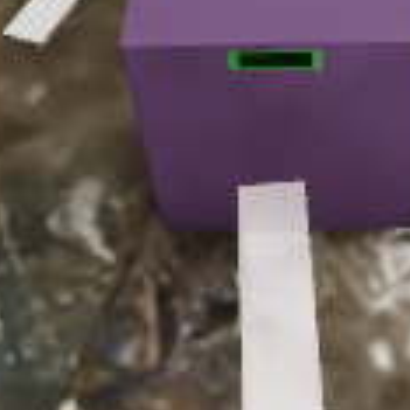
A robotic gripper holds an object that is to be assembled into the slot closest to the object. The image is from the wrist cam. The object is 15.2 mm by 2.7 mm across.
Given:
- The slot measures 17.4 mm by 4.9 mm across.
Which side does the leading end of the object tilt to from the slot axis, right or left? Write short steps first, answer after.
Leading end at (271, 188)
50 mm back along its center line: (280, 359)
If it were straight, that would be at (261, 379)
The difference has a component of 18.1 px right
At about 4.95 px/mm, that's 18.1 / 4.95 = 3.7 mm
Its tail end leans asin(3.7 / 50) = 4° that way, so its leading end points left
So: Left
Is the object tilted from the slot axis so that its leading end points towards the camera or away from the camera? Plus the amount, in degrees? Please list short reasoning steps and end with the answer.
If it were straight, the object would be seen about 52° from end-on
It's seen about 43° from end-on
Its tail end leans 52 - 43 = 9° towards the camera, so its leading end points away from the camera
So: Away, 9°
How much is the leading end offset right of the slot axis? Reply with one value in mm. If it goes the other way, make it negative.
+0.8
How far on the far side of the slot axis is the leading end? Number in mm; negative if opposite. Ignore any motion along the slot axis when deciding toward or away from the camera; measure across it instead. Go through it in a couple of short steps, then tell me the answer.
Leading end at (271, 188), slot at (275, 60)
Gap along the axis ≈ 22.0 mm
Pushed straight in, it lands at (275, 117)
Its miss has a component of 56.8 px away from the camera
Scale that way ≈ 2.89 px/mm
Offset = 56.8 / 2.89 = 19.7 mm
So: +19.7
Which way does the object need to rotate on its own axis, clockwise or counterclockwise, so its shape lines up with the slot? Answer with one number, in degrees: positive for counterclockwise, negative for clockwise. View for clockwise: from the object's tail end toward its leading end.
-2
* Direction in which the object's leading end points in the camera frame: [-0.04, -0.67, 0.74]
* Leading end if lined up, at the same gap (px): (271, 131)
